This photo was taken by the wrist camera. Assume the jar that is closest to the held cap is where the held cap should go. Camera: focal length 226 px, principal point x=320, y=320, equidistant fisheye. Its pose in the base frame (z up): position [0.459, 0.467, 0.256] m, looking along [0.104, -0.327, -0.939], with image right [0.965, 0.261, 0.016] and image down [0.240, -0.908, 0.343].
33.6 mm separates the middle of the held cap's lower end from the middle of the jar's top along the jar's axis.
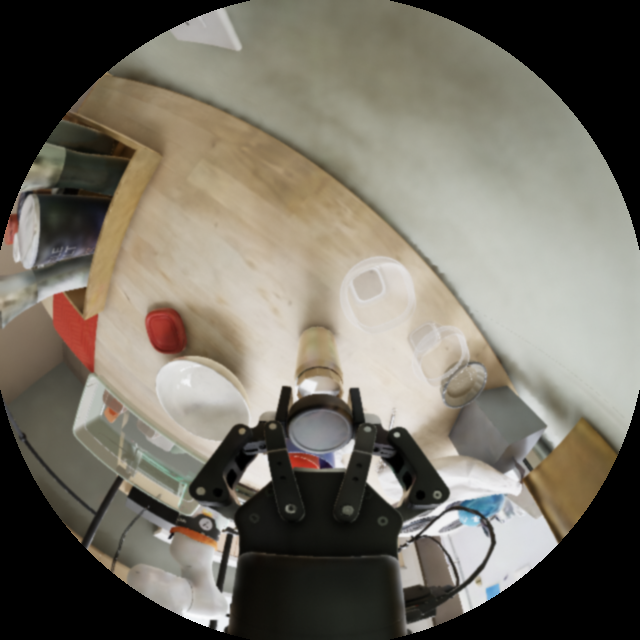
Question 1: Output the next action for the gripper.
Swing the held cap's tail end 7.7° to the far side, pivoting on its leading end. Move the held cap 3 mm to the far side. Then push it straight on.
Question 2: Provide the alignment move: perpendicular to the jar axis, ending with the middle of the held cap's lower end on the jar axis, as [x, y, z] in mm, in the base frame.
[0.6, -2.9, 0.0]
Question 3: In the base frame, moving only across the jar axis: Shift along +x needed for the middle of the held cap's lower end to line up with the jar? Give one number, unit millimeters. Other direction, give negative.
1
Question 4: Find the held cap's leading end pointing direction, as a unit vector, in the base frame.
[0.02, -0.13, -0.99]
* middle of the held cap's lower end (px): x=320, y=419
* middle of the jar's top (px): x=319, y=394
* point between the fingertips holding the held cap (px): x=320, y=394
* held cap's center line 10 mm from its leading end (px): x=320, y=427
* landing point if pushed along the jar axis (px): x=319, y=392
